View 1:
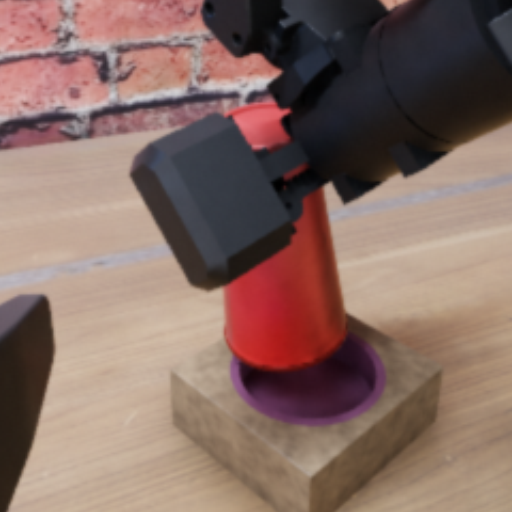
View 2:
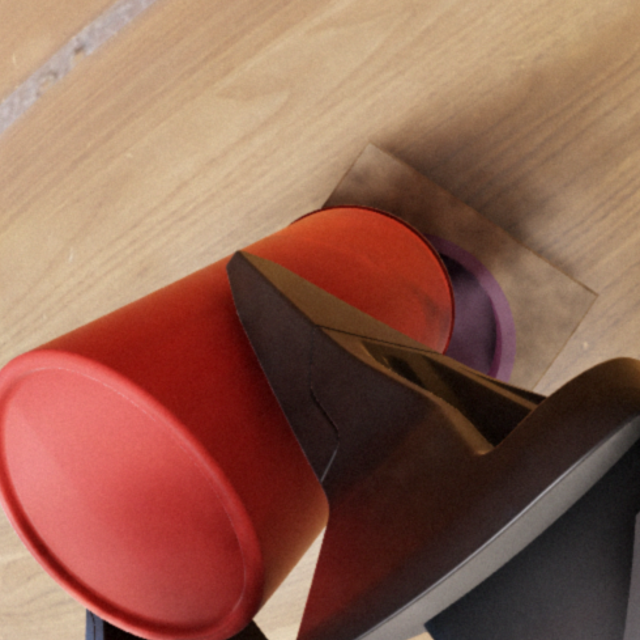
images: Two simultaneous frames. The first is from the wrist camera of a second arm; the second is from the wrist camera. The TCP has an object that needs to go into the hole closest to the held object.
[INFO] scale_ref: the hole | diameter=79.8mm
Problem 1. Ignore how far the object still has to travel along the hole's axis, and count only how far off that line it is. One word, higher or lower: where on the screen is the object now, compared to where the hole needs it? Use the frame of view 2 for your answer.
higher

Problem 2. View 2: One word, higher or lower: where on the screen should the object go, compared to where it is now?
lower

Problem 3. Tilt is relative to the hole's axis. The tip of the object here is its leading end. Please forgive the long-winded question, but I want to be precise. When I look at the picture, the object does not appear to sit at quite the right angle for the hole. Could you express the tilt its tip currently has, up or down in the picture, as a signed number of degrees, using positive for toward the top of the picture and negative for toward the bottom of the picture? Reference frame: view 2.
+6°

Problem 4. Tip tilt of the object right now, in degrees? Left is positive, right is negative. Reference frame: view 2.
-6°

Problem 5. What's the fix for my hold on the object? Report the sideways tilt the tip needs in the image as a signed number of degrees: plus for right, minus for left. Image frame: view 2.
-6°
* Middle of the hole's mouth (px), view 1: [307, 368]
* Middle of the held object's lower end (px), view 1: [286, 326]
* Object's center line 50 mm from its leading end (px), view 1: [278, 260]
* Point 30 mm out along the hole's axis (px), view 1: [309, 326]
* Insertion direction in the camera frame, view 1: [-0.02, 0.91, 0.41]
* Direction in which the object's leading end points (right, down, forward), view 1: [0.11, 0.87, 0.49]
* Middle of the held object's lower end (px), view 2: [351, 307]
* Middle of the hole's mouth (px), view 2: [397, 346]
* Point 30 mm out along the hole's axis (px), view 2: [391, 364]
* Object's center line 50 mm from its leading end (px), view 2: [304, 349]
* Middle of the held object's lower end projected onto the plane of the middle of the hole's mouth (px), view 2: [357, 302]
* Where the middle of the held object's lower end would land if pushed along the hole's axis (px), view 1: [285, 346]

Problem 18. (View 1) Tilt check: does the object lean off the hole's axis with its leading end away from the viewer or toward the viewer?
Away

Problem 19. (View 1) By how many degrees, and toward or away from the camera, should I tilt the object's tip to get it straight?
6 degrees, toward the camera.
